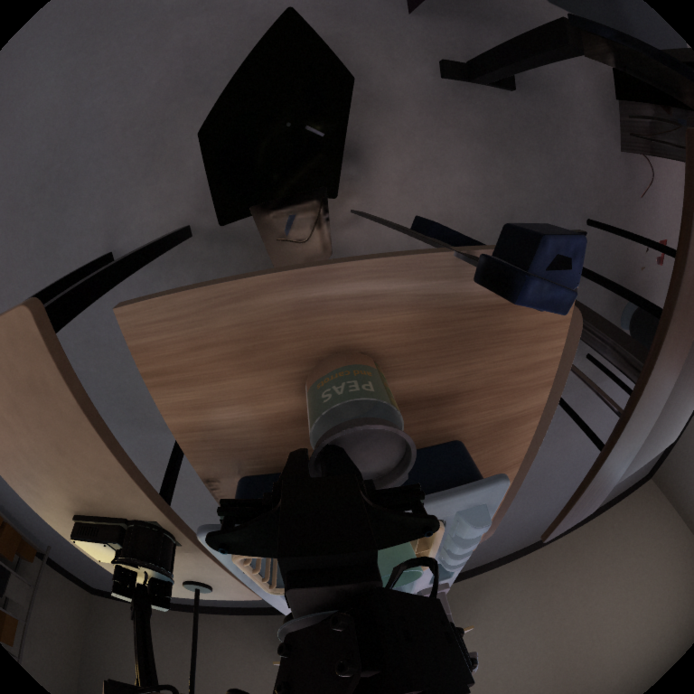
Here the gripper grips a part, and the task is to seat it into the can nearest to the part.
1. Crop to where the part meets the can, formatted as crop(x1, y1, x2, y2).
crop(280, 350, 460, 530)
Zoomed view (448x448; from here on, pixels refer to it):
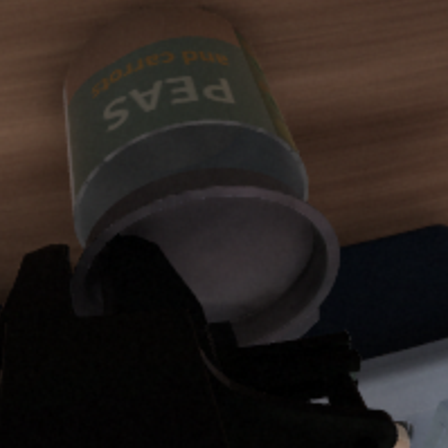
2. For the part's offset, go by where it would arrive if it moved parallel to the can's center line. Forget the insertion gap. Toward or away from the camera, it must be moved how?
Toward the camera
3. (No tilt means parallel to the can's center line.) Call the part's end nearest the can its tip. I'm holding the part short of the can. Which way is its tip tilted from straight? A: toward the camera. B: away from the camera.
B
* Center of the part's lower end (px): (200, 255)
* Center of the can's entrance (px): (193, 211)
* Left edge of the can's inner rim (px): (81, 237)
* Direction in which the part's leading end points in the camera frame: [-0.14, -0.47, 0.87]
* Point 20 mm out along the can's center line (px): (207, 268)
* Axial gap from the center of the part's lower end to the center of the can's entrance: 13.9 mm
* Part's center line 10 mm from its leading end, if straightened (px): (208, 285)
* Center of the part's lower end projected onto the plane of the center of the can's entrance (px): (191, 216)
